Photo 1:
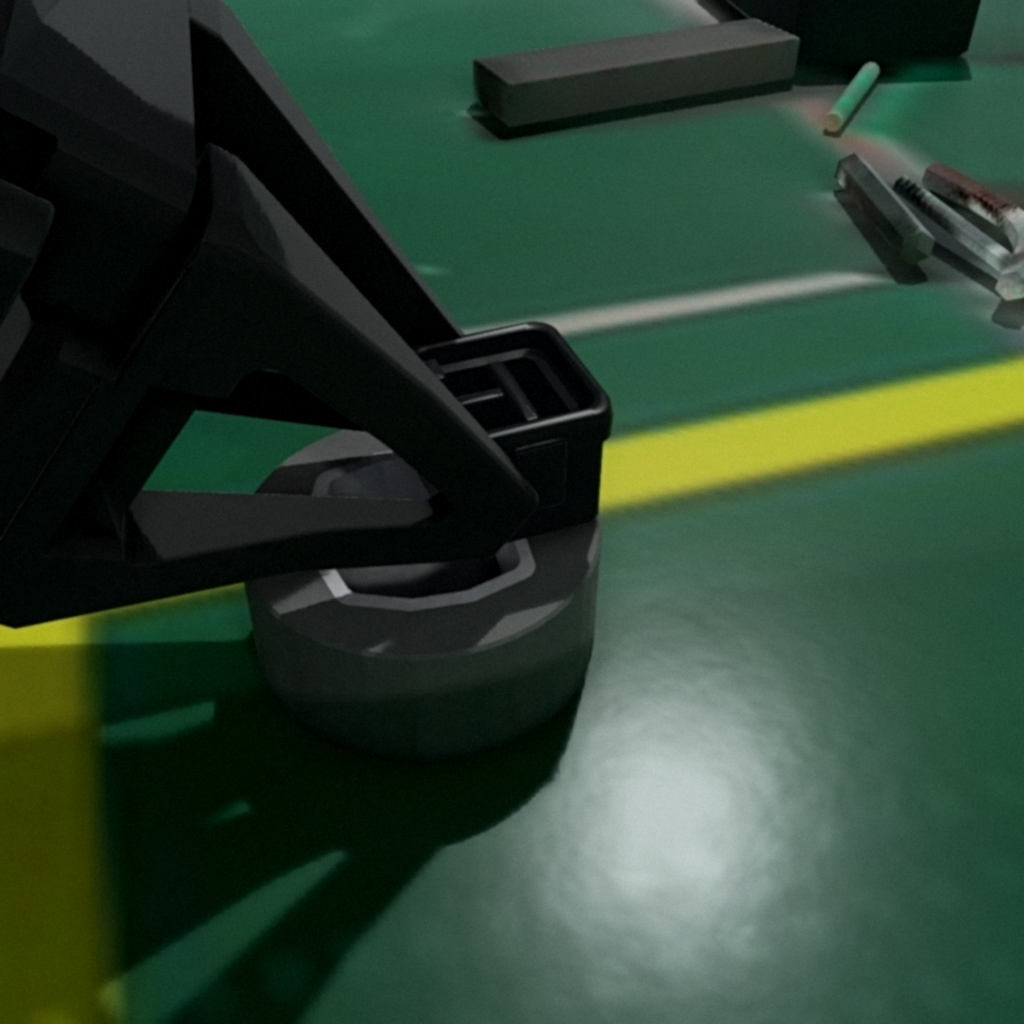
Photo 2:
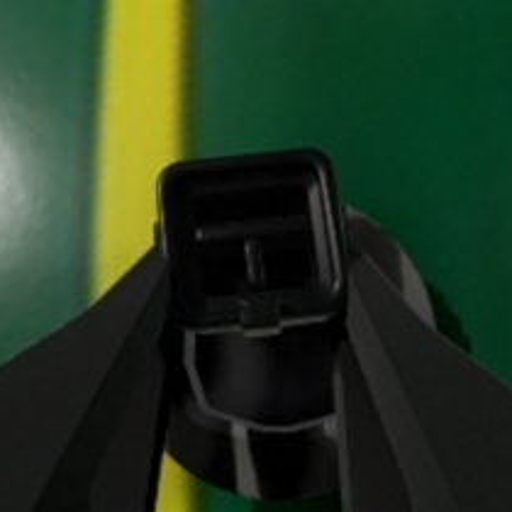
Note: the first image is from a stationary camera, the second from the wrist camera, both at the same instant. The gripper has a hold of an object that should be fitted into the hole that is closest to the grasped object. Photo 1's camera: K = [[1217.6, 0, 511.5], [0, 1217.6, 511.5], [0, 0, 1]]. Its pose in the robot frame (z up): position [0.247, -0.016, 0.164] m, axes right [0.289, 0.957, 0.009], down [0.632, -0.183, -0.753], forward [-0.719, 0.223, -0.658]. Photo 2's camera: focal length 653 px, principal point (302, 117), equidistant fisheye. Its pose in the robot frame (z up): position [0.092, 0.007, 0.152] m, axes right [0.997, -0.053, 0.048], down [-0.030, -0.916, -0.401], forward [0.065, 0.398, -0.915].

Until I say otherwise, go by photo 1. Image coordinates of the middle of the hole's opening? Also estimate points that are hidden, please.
(421, 522)

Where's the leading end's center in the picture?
(503, 490)

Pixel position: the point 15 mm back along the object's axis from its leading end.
(503, 420)

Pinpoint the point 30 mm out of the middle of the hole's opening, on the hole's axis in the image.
(413, 376)

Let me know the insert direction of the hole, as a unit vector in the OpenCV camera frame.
[-0.01, 0.75, 0.66]

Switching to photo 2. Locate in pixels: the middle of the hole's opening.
(278, 342)

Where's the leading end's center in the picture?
(256, 262)

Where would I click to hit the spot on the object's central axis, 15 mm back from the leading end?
(253, 246)

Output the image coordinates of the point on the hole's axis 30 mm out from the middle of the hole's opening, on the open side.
(281, 328)

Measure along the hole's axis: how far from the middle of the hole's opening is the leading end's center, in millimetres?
0 mm

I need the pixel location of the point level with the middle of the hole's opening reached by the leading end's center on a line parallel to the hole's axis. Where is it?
(256, 263)

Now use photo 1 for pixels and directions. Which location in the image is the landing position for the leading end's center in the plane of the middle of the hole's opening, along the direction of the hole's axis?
(503, 492)

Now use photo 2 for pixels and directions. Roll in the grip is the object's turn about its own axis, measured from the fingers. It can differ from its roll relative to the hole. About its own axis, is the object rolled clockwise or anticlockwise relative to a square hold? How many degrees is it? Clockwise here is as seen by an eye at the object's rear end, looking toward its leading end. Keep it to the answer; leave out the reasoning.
9° anticlockwise

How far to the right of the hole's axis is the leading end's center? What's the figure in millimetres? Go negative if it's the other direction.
-5

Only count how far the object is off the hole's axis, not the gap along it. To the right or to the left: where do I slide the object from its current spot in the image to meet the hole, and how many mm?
To the right, 5 mm

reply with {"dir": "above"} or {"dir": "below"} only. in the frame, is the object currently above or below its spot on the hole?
{"dir": "above"}

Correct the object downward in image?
Yes

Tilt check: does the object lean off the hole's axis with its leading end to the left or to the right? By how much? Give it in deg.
1° right
